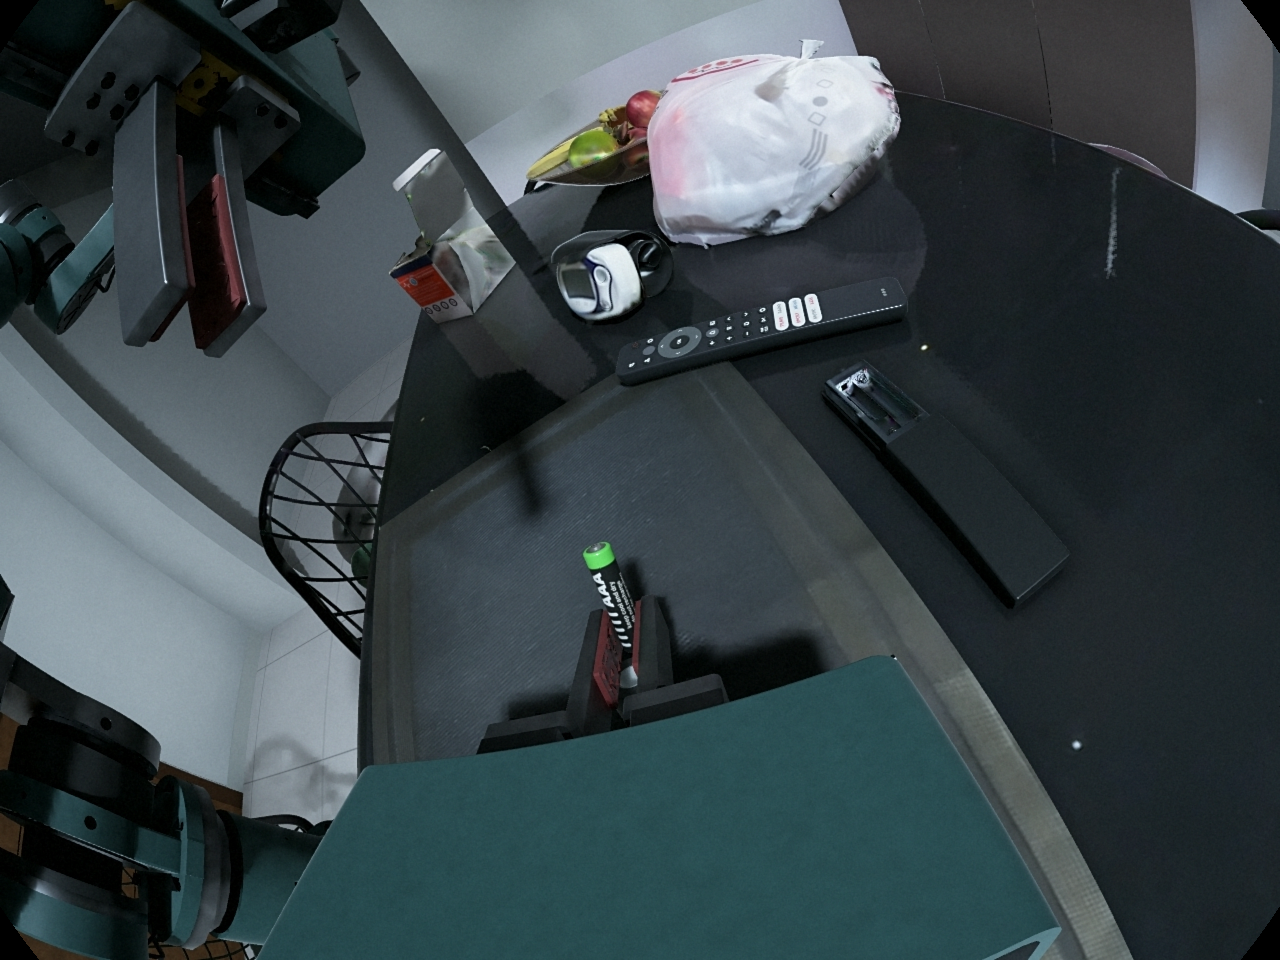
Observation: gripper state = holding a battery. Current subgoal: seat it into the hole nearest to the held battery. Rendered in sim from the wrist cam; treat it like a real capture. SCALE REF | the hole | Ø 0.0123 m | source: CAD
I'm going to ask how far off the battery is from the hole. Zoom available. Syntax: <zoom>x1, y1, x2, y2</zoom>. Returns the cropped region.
<zoom>540, 570, 720, 750</zoom>
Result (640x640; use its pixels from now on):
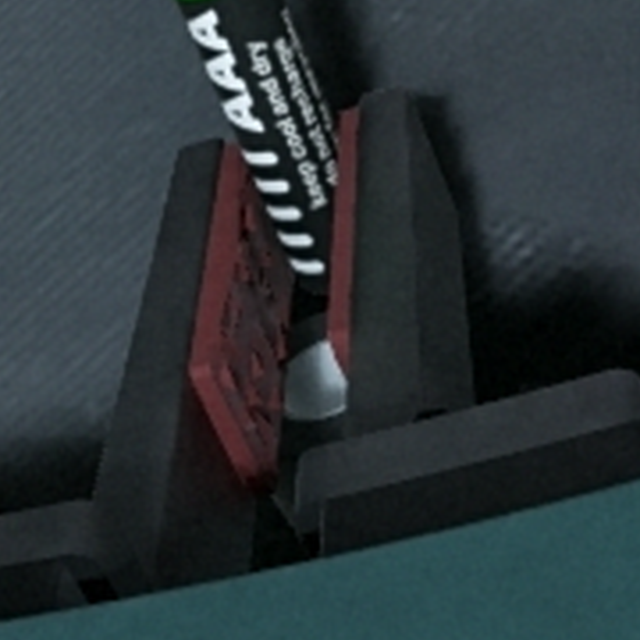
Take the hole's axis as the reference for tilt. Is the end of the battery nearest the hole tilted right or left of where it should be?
left
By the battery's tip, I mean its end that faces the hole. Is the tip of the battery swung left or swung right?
It's swung left.
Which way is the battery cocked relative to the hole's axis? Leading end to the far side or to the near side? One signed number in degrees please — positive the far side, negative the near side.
-3
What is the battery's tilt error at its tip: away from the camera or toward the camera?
The tip is off by 3° toward the camera.
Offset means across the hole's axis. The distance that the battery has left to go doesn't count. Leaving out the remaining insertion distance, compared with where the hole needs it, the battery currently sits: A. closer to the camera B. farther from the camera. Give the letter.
A
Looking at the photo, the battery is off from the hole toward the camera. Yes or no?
Yes
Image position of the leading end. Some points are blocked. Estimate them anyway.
(343, 268)
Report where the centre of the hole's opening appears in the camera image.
(327, 377)
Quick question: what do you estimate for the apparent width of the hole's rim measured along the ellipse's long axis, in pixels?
108 px
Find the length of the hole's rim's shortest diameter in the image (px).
63 px
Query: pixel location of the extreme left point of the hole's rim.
(279, 402)
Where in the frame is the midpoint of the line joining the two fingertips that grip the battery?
(318, 184)
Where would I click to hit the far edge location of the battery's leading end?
(331, 248)
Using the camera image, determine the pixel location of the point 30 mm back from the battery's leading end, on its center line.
(245, 35)
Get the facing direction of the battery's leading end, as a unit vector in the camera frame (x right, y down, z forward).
[0.33, 0.91, 0.24]
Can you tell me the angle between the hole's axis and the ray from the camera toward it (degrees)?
54°
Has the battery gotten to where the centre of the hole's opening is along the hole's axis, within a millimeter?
No
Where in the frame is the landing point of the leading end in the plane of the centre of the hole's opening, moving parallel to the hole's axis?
(394, 360)
